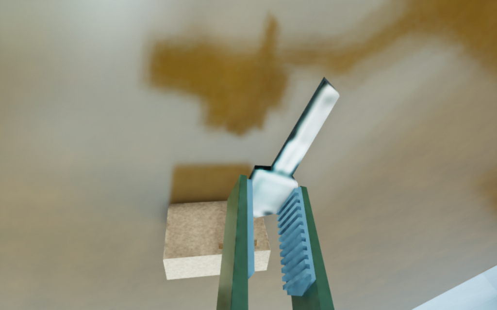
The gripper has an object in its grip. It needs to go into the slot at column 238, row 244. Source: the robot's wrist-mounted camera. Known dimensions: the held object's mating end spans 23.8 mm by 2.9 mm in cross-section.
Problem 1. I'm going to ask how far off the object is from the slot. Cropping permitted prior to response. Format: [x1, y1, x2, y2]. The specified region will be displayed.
[150, 70, 390, 310]
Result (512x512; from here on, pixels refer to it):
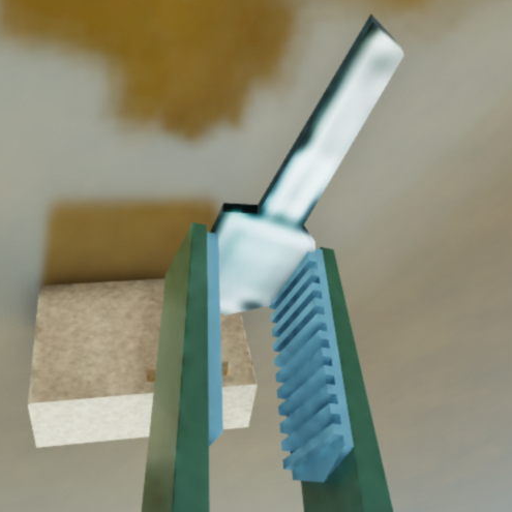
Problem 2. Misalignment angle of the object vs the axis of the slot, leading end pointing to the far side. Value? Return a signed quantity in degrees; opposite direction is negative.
4
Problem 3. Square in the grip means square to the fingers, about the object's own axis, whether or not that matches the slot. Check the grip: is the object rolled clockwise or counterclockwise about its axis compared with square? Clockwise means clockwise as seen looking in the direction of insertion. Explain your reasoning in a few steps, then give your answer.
Across its leading end, its midline runs from (207, 306) to (230, 312)
Square in the fingers, that would run from (207, 307) to (230, 310)
So it's rolled about 7° clockwise
Answer: clockwise
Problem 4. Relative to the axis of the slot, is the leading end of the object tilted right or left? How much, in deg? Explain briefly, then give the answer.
Leading end at (219, 309)
50 mm back along its center line: (291, 186)
If it were straight, that would be at (238, 164)
The difference has a component of 55.3 px right
At about 4.5 px/mm, that's 55.3 / 4.5 = 12.3 mm
Its tail end leans asin(12.3 / 50) = 14° that way, so its leading end points left
Answer: 14 degrees left
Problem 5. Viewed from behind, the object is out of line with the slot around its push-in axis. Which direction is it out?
Clockwise
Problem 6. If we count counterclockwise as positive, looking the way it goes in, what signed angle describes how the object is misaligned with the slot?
-12°
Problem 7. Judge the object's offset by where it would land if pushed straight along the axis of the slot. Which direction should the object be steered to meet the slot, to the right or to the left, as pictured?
It should be steered to the left.
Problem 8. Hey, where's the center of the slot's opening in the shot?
(188, 371)
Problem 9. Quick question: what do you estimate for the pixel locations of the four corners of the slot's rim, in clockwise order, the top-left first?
(146, 367), (228, 361), (231, 375), (147, 382)
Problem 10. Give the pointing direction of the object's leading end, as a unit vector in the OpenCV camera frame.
[-0.31, 0.68, 0.66]
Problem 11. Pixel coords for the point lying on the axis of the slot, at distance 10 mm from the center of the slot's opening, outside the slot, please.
(190, 351)
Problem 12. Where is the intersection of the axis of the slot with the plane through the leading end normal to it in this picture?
(194, 306)
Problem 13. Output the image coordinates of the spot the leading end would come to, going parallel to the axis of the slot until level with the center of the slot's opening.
(211, 373)
